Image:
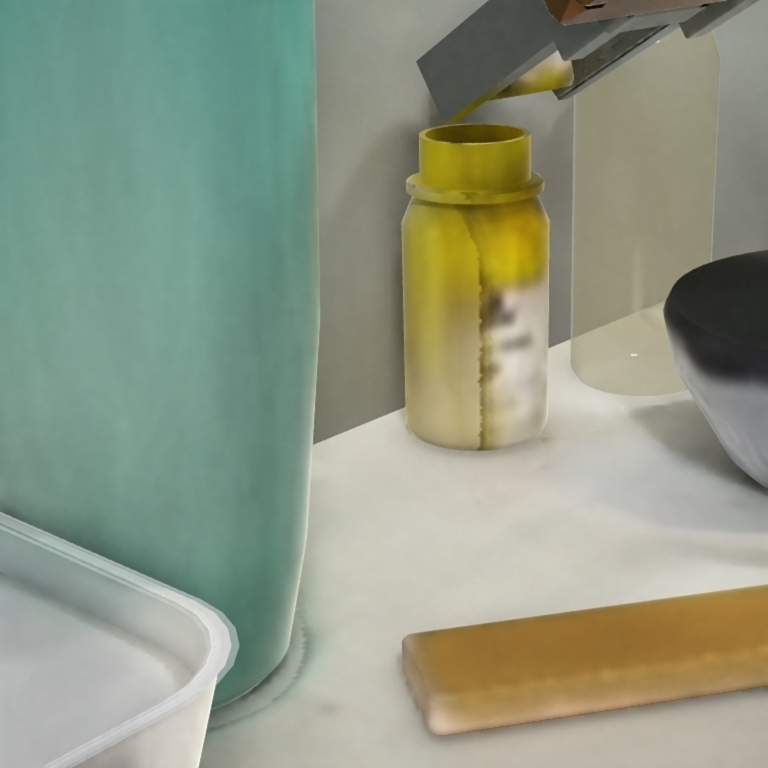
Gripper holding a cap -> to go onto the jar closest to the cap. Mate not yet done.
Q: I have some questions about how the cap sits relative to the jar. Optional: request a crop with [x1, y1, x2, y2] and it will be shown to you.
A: [350, 0, 690, 340]
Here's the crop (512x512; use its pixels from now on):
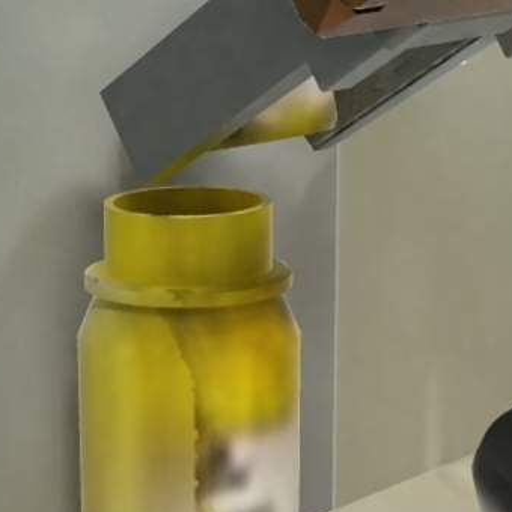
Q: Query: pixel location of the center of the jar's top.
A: (187, 201)
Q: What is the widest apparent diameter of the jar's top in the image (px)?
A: 169 px
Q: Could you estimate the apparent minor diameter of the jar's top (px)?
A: 32 px
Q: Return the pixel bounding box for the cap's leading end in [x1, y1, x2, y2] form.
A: [139, 126, 338, 160]
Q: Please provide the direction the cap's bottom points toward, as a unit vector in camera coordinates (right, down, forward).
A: [0.16, 0.97, 0.20]
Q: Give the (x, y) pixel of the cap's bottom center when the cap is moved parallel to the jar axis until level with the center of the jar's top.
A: (238, 189)
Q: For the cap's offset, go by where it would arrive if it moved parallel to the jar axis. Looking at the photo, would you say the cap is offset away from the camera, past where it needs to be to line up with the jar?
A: Yes
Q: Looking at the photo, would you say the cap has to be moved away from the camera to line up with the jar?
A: No
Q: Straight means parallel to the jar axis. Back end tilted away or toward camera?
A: away
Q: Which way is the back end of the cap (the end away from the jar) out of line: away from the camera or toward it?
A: Away from the camera
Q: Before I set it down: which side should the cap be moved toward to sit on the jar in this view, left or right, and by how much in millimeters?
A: Left, 7.9 millimeters
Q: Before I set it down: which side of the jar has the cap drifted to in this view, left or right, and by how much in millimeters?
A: Right, 7.9 millimeters
